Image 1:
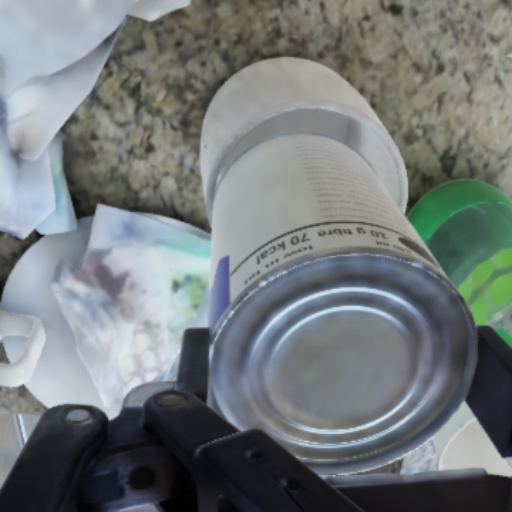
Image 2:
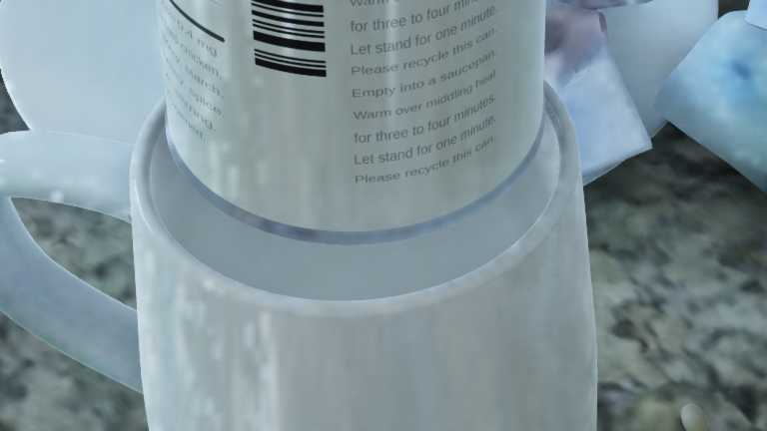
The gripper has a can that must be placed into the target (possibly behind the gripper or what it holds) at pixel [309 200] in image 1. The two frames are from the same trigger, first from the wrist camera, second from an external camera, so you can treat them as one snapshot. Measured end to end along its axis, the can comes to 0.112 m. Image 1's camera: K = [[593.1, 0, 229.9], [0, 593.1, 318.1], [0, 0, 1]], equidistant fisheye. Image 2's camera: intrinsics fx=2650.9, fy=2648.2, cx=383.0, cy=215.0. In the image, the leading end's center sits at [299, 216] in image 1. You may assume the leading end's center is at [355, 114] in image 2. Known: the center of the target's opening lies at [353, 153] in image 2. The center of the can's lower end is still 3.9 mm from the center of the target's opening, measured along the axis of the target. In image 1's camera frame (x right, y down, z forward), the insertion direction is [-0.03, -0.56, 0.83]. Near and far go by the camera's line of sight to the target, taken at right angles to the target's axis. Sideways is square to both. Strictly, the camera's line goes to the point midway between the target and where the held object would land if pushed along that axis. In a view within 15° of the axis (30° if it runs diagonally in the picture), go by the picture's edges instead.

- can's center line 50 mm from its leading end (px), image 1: [315, 270]
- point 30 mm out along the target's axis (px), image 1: [320, 230]
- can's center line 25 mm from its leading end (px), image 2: [352, 16]
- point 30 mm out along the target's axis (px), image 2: [344, 34]
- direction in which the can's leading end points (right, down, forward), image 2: [0.02, 0.72, 0.69]
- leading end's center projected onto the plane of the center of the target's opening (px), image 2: [356, 129]
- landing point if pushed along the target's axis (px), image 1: [298, 212]

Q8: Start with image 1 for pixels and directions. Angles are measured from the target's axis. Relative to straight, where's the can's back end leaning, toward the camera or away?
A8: It's leaning toward the camera.

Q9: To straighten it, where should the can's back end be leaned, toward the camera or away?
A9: It should be leaned away from the camera.

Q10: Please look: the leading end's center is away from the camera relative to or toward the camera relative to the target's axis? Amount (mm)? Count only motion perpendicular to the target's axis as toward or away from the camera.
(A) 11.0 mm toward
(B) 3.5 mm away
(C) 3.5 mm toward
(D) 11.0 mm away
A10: B

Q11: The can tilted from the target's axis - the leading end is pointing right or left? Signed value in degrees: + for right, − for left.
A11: 0.2

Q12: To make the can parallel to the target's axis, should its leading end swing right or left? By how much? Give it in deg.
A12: left, 0.2 deg

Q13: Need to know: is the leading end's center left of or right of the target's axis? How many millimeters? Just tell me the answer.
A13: left, 6.4 mm

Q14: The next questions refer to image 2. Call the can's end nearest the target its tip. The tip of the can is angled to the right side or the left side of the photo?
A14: It is angled to the left side.

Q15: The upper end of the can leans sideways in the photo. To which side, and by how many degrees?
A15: Right, 1.7°
